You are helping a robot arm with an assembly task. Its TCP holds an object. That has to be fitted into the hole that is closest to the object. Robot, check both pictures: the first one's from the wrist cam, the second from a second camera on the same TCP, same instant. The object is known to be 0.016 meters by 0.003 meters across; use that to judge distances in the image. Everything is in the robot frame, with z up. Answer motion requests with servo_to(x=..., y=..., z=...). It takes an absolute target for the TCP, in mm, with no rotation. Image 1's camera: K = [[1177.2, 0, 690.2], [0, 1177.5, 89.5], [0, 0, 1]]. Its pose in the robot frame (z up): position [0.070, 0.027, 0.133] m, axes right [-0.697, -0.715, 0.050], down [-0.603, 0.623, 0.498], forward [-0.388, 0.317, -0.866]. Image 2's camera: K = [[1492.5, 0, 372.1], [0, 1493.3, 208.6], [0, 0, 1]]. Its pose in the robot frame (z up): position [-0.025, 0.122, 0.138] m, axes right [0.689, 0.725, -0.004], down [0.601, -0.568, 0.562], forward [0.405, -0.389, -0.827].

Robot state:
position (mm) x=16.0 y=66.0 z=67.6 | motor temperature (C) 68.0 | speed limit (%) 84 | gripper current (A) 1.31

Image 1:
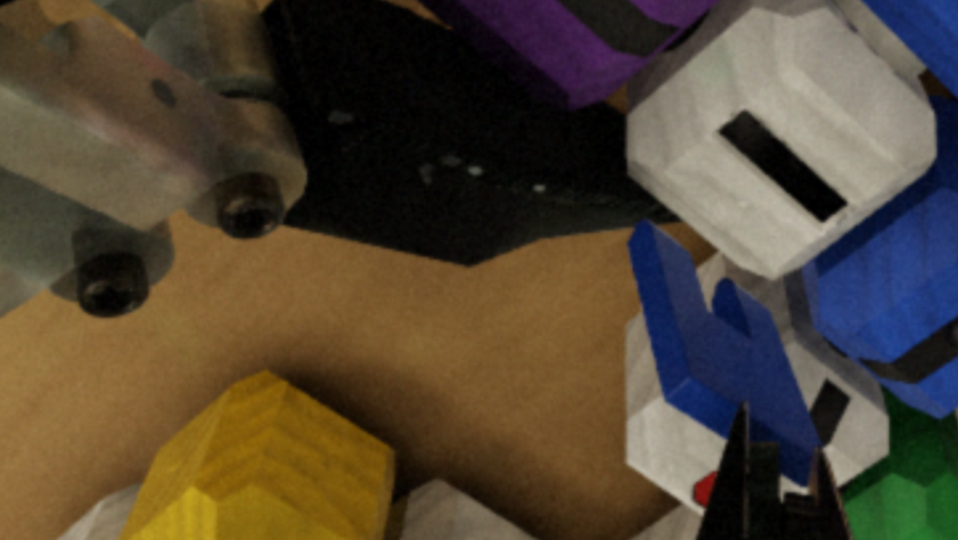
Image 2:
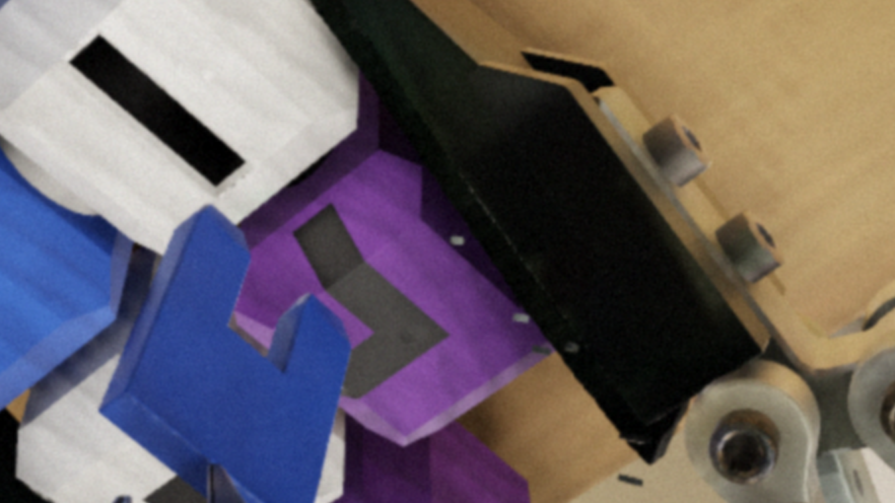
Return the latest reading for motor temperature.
68.0 C
